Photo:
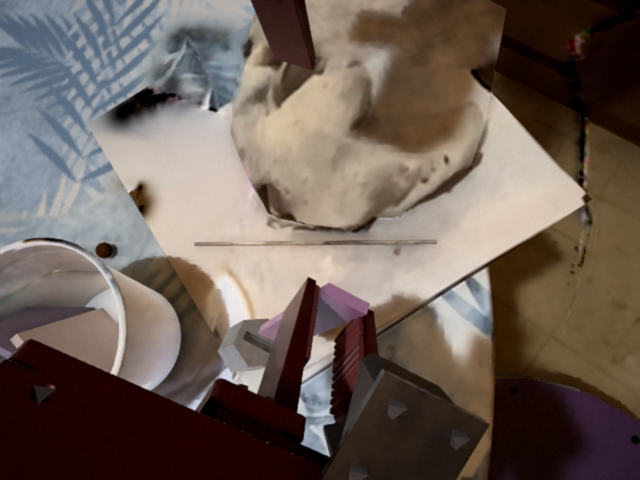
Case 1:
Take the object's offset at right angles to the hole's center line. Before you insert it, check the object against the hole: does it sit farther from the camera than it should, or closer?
Closer
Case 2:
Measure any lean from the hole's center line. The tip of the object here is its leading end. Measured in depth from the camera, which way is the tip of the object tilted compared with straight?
Away from the camera
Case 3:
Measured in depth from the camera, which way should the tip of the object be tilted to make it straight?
Toward the camera
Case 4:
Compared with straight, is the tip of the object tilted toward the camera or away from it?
The tip is tilted 5° away from the camera.
